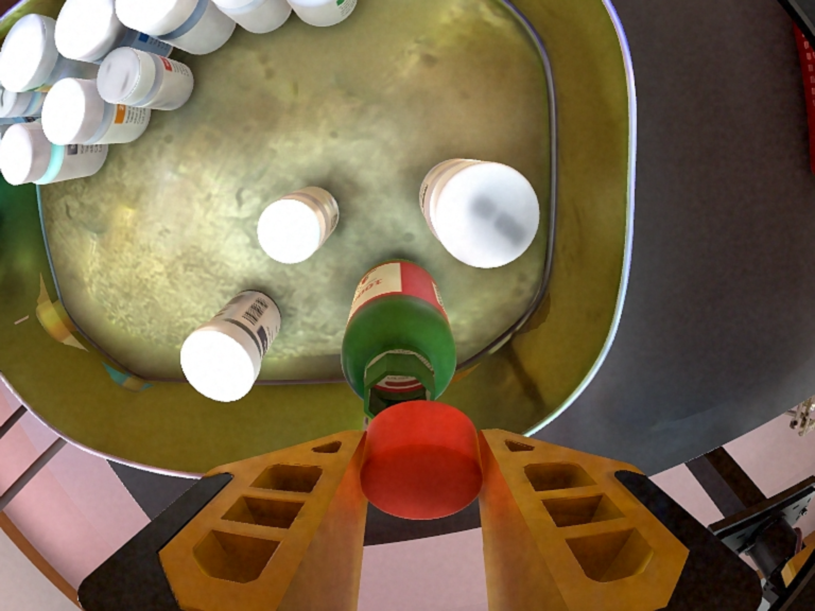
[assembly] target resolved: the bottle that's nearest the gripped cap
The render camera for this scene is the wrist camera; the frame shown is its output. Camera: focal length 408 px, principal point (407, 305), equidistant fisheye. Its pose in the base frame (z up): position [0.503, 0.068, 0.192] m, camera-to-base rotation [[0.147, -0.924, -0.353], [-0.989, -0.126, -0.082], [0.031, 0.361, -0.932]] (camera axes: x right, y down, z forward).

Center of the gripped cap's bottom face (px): (421, 441)
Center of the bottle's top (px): (398, 402)
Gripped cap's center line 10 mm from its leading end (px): (421, 472)
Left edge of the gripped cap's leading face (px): (365, 441)
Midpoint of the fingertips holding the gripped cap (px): (423, 448)
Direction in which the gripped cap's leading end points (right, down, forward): [0.03, -0.44, 0.90]
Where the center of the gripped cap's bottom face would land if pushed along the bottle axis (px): (416, 392)
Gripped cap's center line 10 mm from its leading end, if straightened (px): (423, 469)
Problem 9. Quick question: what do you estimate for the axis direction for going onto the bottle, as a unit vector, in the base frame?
[0.00, 0.00, -1.00]
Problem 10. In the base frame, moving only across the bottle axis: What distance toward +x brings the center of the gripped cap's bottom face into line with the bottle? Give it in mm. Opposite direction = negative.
-4
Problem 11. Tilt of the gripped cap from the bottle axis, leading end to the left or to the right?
Right
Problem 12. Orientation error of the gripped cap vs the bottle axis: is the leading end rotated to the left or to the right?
Right
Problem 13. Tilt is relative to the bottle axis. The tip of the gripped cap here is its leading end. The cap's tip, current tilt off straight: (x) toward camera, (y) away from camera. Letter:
x
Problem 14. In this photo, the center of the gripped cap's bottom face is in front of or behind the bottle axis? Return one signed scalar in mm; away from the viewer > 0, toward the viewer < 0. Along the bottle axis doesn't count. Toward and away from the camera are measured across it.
-3
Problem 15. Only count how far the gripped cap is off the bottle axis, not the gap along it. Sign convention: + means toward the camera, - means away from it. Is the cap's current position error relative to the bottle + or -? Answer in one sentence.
The error is +.
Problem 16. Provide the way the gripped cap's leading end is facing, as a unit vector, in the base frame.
[0.10, -0.05, -0.99]
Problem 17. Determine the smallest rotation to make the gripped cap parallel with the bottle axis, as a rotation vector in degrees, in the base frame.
[3, 6, 0]
